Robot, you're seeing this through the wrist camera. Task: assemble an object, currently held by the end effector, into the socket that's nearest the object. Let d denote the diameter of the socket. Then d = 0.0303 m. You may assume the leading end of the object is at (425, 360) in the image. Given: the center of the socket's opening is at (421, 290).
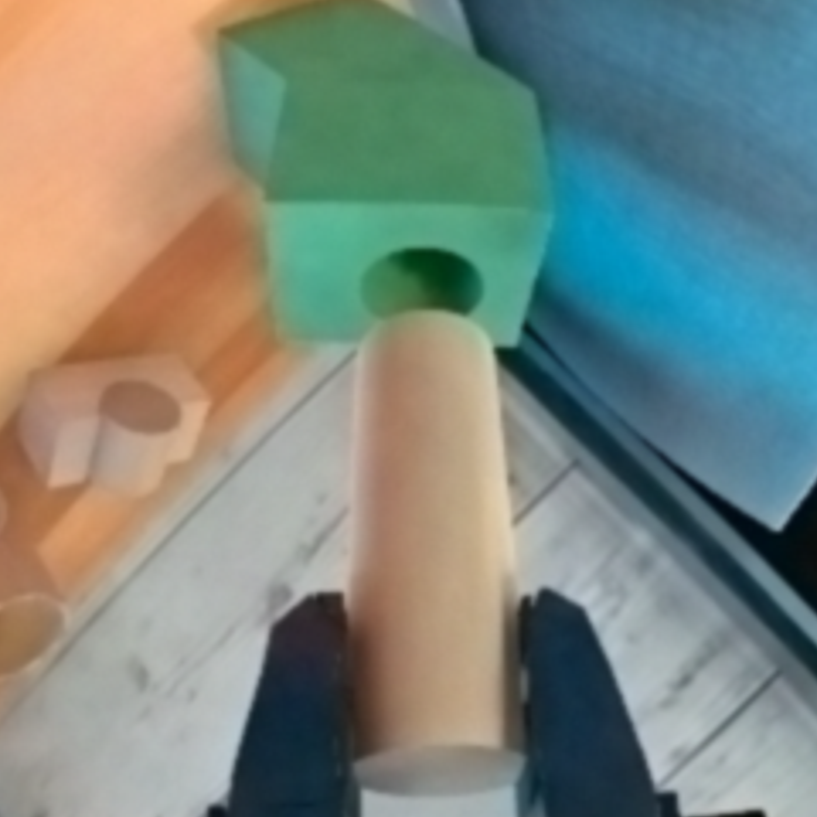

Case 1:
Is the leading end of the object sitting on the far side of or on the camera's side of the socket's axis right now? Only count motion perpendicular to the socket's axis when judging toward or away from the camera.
camera's side
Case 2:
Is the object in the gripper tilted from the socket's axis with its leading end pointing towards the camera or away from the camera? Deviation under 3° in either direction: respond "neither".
away
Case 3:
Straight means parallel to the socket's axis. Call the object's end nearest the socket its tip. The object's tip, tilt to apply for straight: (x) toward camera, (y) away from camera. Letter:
x
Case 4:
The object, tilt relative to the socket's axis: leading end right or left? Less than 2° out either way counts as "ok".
ok
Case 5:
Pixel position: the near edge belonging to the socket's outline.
(420, 247)
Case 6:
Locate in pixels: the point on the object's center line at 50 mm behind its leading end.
(431, 560)
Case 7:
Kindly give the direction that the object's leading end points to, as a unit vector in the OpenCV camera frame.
[-0.08, -0.84, 0.54]
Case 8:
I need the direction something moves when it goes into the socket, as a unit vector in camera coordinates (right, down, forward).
[-0.07, -0.92, 0.39]
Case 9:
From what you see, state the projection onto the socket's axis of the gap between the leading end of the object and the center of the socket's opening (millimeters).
27.3 mm
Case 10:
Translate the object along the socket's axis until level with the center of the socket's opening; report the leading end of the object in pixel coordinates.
(423, 267)
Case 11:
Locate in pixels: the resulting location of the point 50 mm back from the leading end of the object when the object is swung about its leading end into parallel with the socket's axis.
(432, 580)
